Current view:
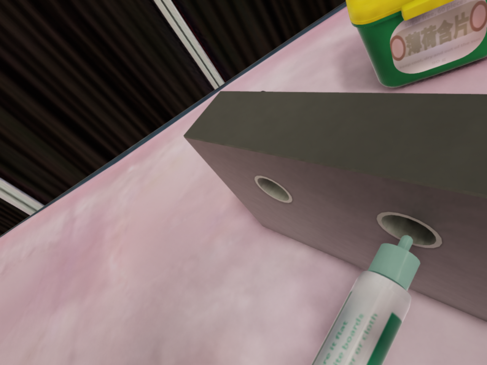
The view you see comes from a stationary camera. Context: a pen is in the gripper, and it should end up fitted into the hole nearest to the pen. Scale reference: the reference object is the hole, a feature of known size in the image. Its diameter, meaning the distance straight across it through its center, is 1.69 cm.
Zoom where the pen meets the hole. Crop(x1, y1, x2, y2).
crop(297, 120, 487, 310)
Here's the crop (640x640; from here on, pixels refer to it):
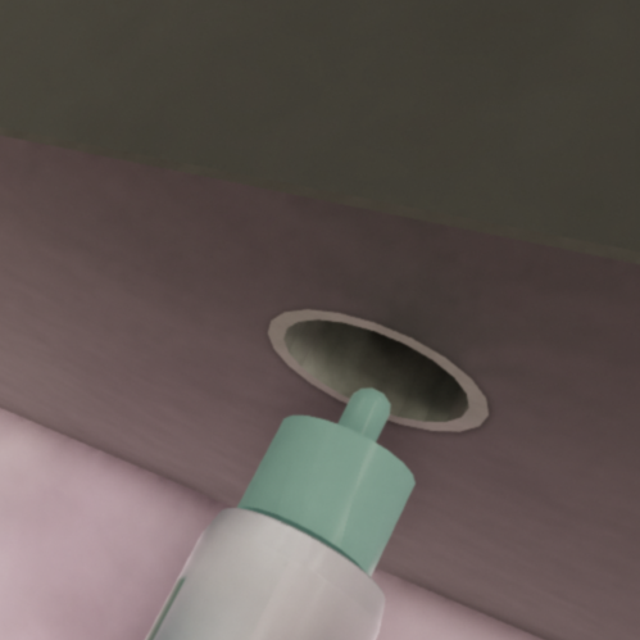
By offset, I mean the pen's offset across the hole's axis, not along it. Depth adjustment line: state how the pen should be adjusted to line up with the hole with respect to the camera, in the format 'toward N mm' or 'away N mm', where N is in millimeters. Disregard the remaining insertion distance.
toward 2.8 mm
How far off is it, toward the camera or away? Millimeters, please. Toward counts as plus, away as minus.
-2.8 mm
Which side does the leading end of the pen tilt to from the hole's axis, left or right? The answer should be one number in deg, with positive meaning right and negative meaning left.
1
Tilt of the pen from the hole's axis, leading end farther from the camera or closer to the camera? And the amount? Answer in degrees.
0°
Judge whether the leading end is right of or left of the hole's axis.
Right
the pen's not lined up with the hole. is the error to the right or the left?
to the right
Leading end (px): (377, 391)
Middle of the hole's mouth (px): (371, 371)
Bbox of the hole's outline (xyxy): [283, 320, 469, 421]
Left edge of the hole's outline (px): (284, 333)
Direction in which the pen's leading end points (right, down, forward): [0.57, -0.77, 0.29]
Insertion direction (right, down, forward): [0.55, -0.78, 0.30]
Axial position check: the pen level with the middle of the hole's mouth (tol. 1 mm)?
Yes
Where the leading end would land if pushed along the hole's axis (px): (379, 387)
